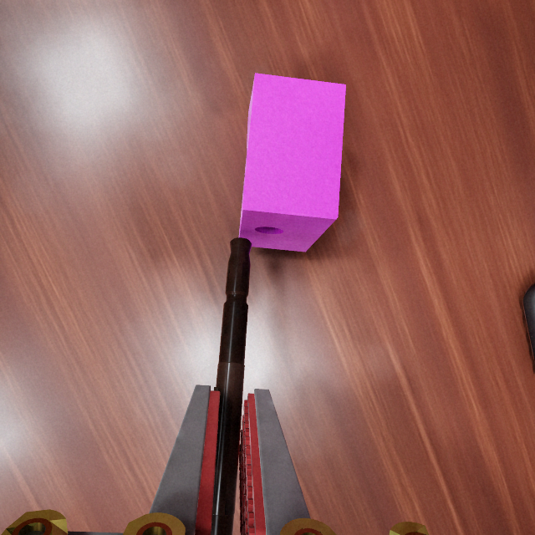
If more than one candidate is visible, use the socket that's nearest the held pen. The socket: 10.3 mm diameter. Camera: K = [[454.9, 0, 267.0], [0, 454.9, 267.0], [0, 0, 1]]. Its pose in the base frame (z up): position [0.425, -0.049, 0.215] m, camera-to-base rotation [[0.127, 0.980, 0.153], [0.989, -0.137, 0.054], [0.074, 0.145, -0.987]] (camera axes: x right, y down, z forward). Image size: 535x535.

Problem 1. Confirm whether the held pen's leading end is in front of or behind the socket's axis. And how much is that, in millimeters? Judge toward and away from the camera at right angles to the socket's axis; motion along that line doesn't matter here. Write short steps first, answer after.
Leading end at [240, 241], socket at [269, 230]
Gap along the axis ≈ 3.4 mm
Pushed straight in, it lands at [241, 232]
Its miss has a component of 4.1 px away from the viewer
Scale that way ≈ 0.64 px/mm
Offset = 4.1 / 0.64 = 6.4 mm
=> behind, 6.4 mm
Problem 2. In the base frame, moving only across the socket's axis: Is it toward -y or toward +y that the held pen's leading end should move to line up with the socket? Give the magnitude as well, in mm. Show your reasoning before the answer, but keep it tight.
Move to the right ≈ 9.7 mm, along [0.22, 0.97, 0.05]
Move away from the viewer ≈ -6.5 mm, along [0.29, -0.01, -0.96]
y: 9.7 × 0.97 + -6.5 × -0.01 = 9.5 mm
=> +y, 9.5 mm
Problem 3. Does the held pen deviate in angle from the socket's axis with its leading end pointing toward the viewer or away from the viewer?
away
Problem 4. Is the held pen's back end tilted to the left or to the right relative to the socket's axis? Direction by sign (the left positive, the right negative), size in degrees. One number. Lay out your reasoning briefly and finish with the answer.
Leading end at [240, 241]
50 mm back along its center line: [230, 381]
If it were straight, that would be at [227, 381]
The difference has a component of 3.0 px to the right
At about 2.97 px/mm, that's 3.0 / 2.97 = 1.0 mm
Its back end leans asin(1.0 / 50) = 1° that way, so its leading end points to the left
=> -1
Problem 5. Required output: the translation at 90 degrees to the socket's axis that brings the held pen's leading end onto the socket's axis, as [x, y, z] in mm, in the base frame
[0.2, 9.6, 6.7]
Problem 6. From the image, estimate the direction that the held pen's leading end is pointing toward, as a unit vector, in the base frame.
[-0.86, 0.20, -0.46]
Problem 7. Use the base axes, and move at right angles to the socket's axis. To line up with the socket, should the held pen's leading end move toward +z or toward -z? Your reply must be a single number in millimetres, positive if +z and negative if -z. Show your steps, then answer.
Move to the right ≈ 9.7 mm, along [0.22, 0.97, 0.05]
Move away from the viewer ≈ -6.5 mm, along [0.29, -0.01, -0.96]
z: 9.7 × 0.05 + -6.5 × -0.96 = 6.7 mm
=> 6.7
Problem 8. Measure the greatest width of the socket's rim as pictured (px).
29 px
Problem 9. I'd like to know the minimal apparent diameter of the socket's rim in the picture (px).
7 px
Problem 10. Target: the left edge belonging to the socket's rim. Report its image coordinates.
[254, 229]
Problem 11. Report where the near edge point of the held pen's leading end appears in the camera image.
[240, 236]
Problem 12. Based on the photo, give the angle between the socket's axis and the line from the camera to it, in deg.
77 deg
